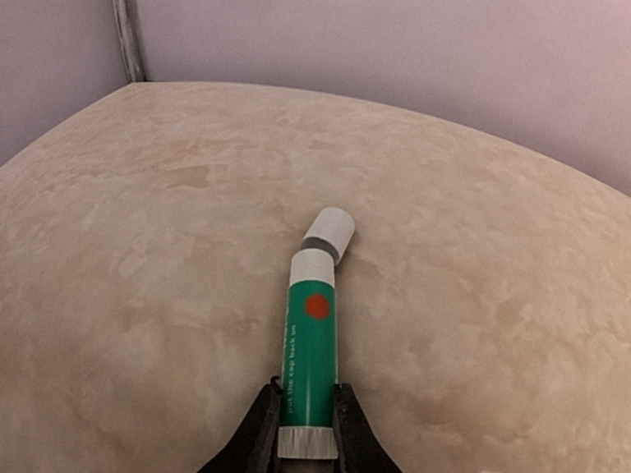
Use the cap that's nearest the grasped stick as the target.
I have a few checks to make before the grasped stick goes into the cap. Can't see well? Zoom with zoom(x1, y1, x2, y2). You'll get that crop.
zoom(130, 190, 390, 450)
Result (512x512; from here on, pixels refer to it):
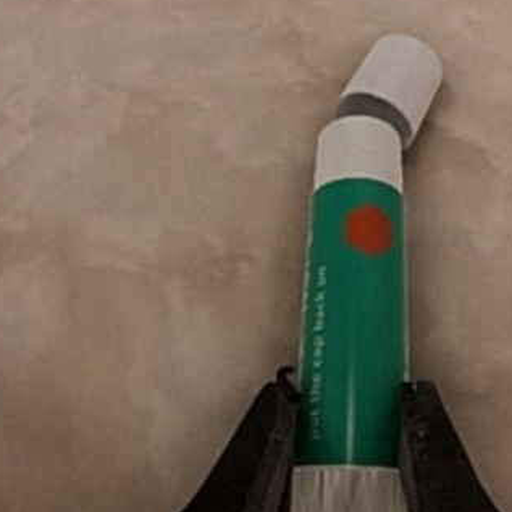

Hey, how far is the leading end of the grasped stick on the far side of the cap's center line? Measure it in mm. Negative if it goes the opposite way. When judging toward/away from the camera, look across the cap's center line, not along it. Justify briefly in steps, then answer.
Leading end at (359, 141), cap at (373, 123)
Gap along the axis ≈ 7.5 mm
Pushed straight in, it lands at (372, 117)
Its miss has a component of 4.5 px closer to the camera
Scale that way ≈ 2.69 px/mm
Offset = 4.5 / 2.69 = 1.7 mm
Answer: -1.7

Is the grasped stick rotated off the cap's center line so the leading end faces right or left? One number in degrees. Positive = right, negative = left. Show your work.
Leading end at (359, 141)
50 mm back along its center line: (353, 366)
If it were straight, that would be at (245, 338)
The difference has a component of 106.5 px right
At about 5.68 px/mm, that's 106.5 / 5.68 = 18.8 mm
Its back end leans asin(18.8 / 50) = 22° that way, so its leading end points left
Answer: -22

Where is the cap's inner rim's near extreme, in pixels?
(386, 100)

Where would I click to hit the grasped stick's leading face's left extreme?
(320, 132)

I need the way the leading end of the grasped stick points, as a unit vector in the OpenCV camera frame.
[0.01, -0.74, 0.67]
